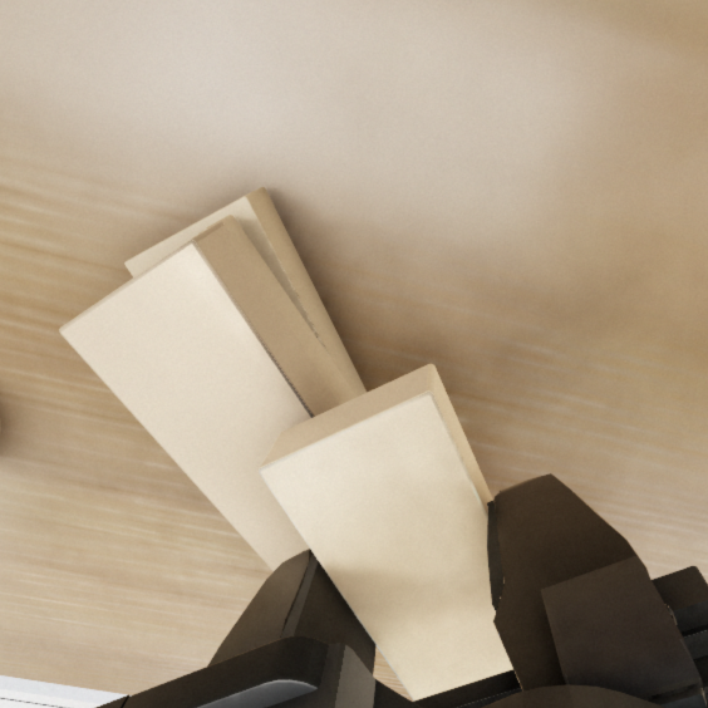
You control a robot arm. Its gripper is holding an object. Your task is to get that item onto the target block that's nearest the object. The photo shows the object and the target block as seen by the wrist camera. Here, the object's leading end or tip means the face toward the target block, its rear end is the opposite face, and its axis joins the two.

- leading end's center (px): [425, 536]
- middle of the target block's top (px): [242, 440]
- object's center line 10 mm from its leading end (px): [424, 566]
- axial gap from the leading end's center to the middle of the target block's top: 6 mm
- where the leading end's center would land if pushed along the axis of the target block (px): [426, 518]
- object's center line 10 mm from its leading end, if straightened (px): [424, 570]
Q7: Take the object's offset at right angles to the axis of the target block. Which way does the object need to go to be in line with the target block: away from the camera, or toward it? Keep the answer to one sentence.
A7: It needs to go toward the camera.
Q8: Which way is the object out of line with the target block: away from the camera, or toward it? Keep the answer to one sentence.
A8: It is out of line away from the camera.
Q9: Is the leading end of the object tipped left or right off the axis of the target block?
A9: right
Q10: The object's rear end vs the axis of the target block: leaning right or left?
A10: left
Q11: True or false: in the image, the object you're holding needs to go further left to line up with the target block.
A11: True
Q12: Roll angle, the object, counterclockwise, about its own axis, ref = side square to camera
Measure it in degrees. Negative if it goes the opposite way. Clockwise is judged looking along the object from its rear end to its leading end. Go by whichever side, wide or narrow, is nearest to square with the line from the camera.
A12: 26.3
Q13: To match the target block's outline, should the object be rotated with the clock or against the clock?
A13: against
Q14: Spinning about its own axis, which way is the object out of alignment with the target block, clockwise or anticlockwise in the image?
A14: It's out clockwise.
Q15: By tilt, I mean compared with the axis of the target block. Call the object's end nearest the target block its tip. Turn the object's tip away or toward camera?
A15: toward
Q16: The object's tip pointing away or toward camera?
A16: away
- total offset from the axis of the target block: 38 mm
